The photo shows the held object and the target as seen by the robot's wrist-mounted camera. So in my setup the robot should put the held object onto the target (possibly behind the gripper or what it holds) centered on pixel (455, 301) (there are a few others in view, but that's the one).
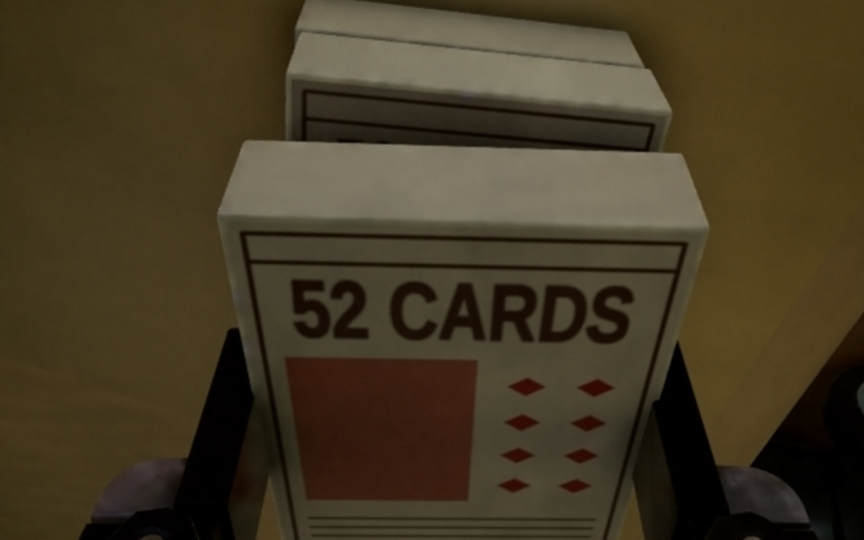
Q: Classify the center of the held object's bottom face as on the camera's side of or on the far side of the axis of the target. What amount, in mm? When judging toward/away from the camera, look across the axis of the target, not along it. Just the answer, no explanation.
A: 0.3 mm to the far side

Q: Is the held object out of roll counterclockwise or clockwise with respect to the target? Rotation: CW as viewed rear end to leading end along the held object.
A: Counterclockwise

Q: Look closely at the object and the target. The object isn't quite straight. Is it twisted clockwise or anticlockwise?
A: anticlockwise

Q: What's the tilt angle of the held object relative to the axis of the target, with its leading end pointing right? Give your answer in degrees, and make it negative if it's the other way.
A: 1.5

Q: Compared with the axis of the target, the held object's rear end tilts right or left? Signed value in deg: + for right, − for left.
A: -1.5

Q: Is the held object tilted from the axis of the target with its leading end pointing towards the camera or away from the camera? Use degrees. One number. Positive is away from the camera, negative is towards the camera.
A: -4.5
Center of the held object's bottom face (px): (457, 351)
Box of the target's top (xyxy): [282, 69, 677, 461]
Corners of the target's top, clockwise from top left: (282, 69), (677, 109), (573, 461), (286, 447)
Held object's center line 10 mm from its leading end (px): (457, 394)
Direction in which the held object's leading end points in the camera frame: [-0.03, -0.64, 0.77]
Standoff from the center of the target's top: 13.9 mm
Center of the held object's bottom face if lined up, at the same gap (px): (456, 350)
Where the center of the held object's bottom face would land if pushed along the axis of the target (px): (455, 302)
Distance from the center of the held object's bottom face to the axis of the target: 0.3 mm
